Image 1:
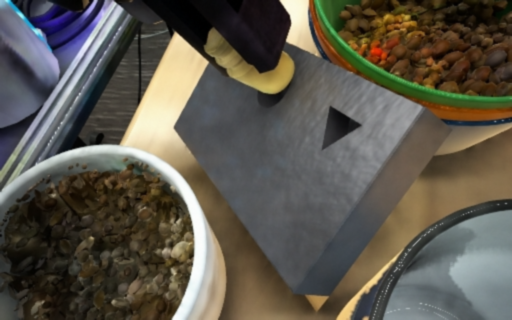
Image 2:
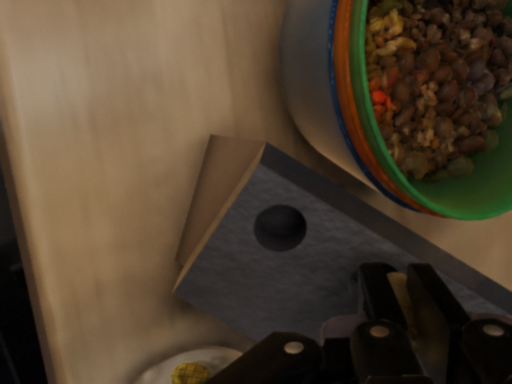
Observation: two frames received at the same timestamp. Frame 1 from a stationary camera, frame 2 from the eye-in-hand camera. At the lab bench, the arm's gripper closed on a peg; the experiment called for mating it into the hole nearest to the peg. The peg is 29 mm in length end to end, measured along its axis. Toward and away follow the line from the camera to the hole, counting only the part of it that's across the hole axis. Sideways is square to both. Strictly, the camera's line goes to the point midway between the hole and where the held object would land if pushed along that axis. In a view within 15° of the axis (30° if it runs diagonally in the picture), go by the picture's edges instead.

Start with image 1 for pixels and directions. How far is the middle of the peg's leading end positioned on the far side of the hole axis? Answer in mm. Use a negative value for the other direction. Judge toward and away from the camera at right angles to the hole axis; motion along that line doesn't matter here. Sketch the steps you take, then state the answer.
Image 1: leading end at [280, 76], hole at [274, 85]
Image 2: leading end at [393, 287], hole at [374, 284]
Let g be the gap along the axis, d the offset away from image 1's camera, and s the offset downward in image 1
s ≈ -3.8 mm
In image 1 it looks -0.4 mm out along the axis: 0.8 g + 0.6 d + 0.01 s = -0.4
In image 2 it looks 1.1 mm out along the axis: 0.59 g - 0.5 d + 0.63 s = 1.1
Solving: g = 2.5 mm, d = -4.0 mm
=> -4.0
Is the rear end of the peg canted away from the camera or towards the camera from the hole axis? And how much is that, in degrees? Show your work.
Leading end at [280, 76]
20 mm back along its center line: [235, 51]
If it were straight, that would be at [236, 48]
The difference has a component of 0.9 px towards the camera
At about 1.66 px/mm, that's 0.9 / 1.66 = 0.5 mm
Its rear end leans asin(0.5 / 20) = 1° that way, so its leading end points away from the camera
=> towards, 1°
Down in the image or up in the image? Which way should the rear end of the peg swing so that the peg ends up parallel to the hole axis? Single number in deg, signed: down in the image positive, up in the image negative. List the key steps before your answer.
Leading end at [280, 76]
20 mm back along its center line: [235, 51]
If it were straight, that would be at [236, 48]
The difference has a component of 2.3 px down in the image
At about 3.39 px/mm, that's 2.3 / 3.39 = 0.7 mm
Its rear end leans asin(0.7 / 20) = 2° that way, so its leading end points up in the image
=> -2
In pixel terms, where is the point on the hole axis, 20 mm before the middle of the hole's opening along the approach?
[230, 59]
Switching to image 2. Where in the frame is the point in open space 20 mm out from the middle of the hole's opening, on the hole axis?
[377, 326]
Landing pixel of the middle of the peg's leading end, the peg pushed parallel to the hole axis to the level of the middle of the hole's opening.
[392, 282]
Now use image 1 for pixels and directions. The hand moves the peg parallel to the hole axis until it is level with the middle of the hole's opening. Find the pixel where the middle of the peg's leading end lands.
[285, 79]
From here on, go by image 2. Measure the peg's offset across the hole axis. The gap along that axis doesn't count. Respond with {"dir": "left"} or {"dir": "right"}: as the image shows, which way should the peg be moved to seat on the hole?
{"dir": "left"}
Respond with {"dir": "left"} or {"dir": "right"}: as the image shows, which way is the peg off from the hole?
{"dir": "right"}
